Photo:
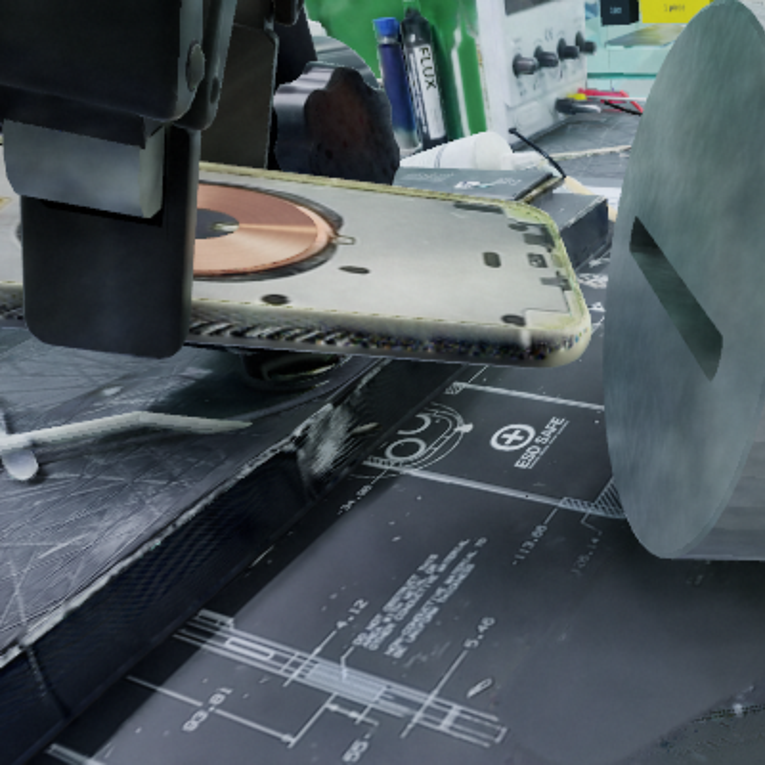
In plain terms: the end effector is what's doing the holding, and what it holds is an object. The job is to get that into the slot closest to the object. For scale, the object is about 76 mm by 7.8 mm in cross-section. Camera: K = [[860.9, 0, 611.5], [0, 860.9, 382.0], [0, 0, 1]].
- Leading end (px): (571, 276)
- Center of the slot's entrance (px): (667, 286)
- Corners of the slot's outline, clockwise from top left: (635, 213), (725, 339), (712, 387), (628, 249)
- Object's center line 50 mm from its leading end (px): (328, 250)
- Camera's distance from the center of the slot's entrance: 19.4 cm
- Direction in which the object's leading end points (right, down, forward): [0.97, 0.07, 0.25]
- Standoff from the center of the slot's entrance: 22 mm
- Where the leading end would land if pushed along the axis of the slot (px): (670, 286)
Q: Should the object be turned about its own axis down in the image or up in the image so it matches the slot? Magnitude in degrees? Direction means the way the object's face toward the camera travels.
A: Up, 2°
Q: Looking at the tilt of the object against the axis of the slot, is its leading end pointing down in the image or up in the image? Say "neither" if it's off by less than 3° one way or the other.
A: neither
